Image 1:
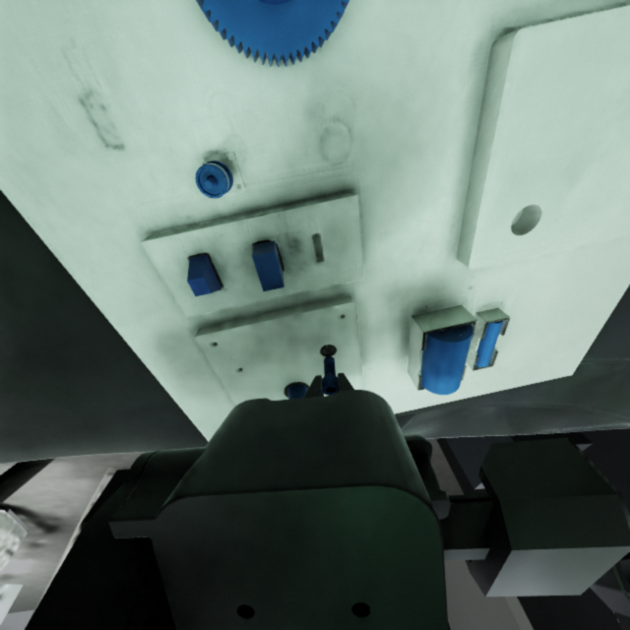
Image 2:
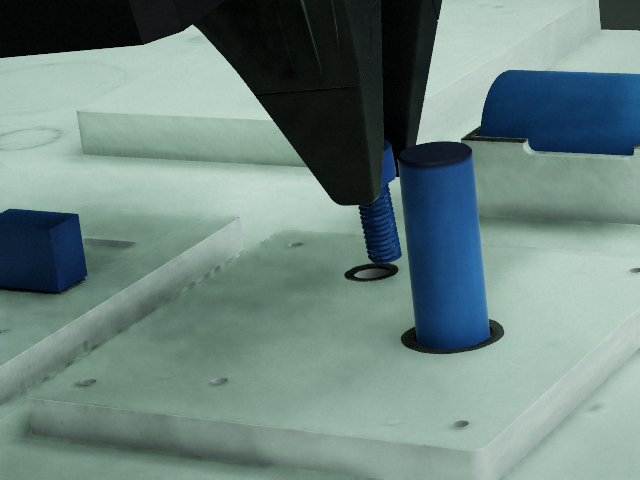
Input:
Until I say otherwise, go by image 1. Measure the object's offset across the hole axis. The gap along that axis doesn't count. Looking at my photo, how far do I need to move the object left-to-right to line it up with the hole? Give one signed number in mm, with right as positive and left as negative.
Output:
+1 mm
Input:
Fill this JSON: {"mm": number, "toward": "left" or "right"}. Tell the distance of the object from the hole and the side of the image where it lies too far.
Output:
{"mm": 1, "toward": "left"}
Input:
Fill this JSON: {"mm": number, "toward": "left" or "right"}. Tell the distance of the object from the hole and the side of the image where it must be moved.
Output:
{"mm": 1, "toward": "right"}
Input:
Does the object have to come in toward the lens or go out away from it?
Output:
in
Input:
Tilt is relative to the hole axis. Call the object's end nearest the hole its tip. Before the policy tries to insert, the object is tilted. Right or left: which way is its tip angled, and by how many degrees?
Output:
Right, 7 degrees
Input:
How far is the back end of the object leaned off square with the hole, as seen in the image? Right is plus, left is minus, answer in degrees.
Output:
-7°
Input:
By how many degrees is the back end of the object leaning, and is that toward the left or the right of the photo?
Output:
7°, toward the left.
